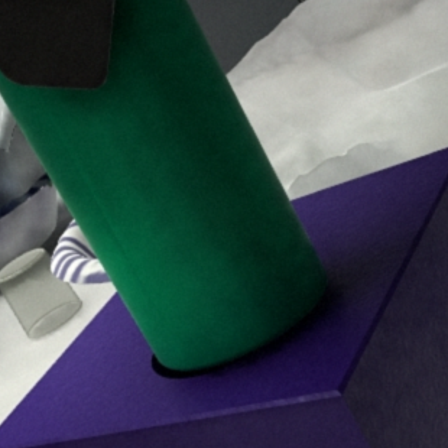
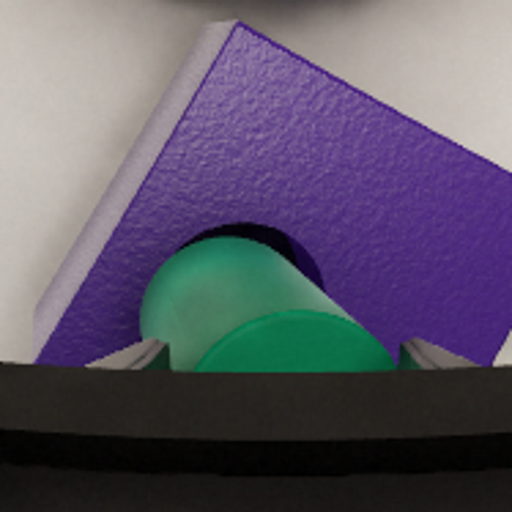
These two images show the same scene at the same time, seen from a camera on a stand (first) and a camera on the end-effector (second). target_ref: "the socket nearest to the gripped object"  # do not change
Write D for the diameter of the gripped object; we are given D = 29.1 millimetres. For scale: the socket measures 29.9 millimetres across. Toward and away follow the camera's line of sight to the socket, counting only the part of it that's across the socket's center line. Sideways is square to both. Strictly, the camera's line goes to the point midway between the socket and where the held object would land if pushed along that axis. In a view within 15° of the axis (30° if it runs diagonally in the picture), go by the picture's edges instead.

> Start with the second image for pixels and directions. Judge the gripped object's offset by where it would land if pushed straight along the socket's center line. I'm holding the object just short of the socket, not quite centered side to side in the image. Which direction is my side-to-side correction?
Rightward.
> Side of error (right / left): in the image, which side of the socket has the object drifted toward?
Left
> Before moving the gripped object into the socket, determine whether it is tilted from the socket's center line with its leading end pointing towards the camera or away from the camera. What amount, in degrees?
Towards, 1 degree
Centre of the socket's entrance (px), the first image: (233, 321)
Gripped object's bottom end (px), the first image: (241, 317)
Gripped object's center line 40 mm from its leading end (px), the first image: (114, 89)
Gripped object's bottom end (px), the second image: (224, 317)
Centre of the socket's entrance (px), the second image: (240, 305)
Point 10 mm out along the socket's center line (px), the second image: (249, 318)
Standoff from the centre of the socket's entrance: 1.2 mm
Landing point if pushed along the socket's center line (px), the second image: (223, 315)
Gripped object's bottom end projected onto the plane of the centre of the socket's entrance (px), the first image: (244, 323)
